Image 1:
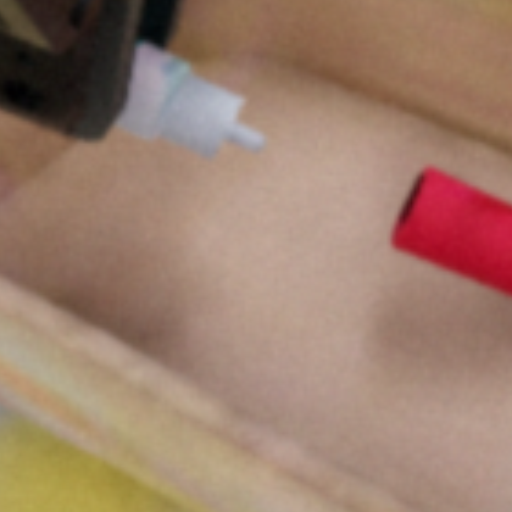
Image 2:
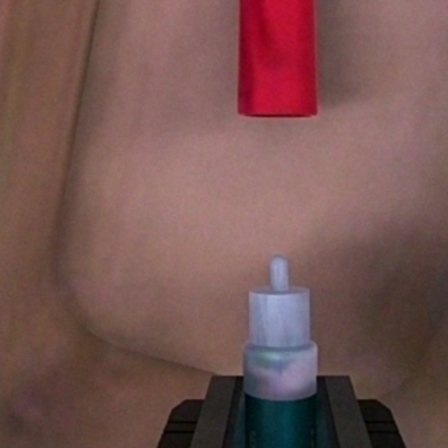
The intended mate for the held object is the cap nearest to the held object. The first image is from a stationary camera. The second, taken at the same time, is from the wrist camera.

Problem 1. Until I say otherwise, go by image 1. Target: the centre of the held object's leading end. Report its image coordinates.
(264, 147)

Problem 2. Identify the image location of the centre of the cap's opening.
(409, 205)

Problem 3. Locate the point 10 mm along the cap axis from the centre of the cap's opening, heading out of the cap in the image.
(359, 182)

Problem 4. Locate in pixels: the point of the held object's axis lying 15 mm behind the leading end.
(188, 110)

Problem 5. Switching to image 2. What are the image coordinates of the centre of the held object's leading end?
(278, 254)

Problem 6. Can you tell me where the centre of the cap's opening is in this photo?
(277, 115)

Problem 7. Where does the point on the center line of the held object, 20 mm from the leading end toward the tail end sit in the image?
(279, 352)

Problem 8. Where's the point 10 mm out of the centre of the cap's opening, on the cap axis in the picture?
(277, 165)

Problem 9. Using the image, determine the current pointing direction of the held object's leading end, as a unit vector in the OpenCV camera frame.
[-0.01, -1.00, 0.01]

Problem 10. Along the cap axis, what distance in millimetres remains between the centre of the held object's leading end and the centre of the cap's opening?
28.2 mm

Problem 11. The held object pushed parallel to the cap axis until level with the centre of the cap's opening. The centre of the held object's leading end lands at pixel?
(278, 115)

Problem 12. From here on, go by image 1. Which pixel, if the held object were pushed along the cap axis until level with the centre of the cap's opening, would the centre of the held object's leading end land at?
(405, 211)

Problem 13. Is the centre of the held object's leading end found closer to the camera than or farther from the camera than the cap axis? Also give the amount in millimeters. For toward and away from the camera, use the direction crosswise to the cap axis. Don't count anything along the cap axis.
1.2 mm farther

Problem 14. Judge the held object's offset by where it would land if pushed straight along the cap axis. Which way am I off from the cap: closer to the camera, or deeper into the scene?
Deeper into the scene.

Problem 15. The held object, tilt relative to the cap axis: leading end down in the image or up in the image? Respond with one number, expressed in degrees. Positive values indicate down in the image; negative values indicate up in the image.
+1.0

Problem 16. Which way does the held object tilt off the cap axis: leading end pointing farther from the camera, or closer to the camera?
Farther

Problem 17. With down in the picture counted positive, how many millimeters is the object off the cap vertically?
1.2 mm
